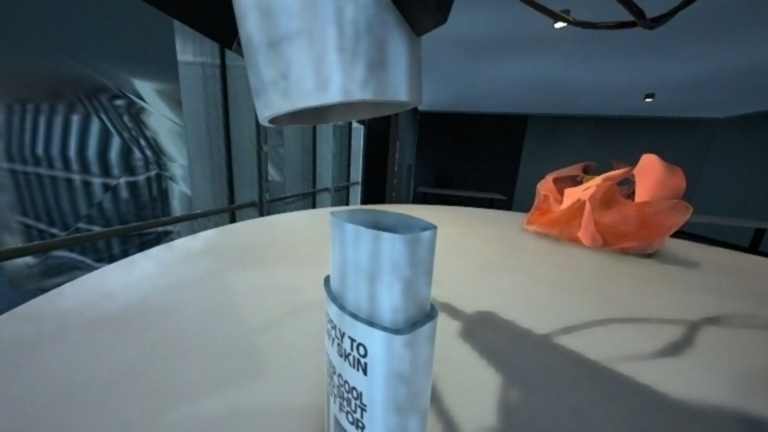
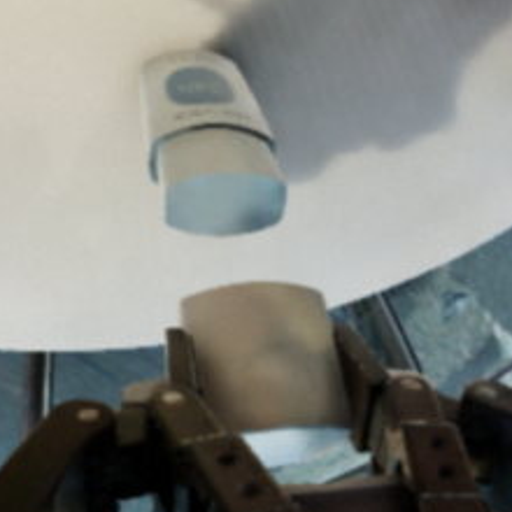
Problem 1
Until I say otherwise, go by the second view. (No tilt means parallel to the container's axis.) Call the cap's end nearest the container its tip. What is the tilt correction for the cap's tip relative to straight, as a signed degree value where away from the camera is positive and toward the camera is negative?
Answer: +8.1°
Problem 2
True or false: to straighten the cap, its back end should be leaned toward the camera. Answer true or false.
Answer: true
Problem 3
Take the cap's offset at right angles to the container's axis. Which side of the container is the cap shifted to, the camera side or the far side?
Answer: The far side, 20.2 mm.
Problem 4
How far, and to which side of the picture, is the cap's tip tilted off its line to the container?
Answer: 3.8° to the right
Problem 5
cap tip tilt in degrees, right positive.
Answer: 3.8
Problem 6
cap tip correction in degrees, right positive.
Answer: -3.8
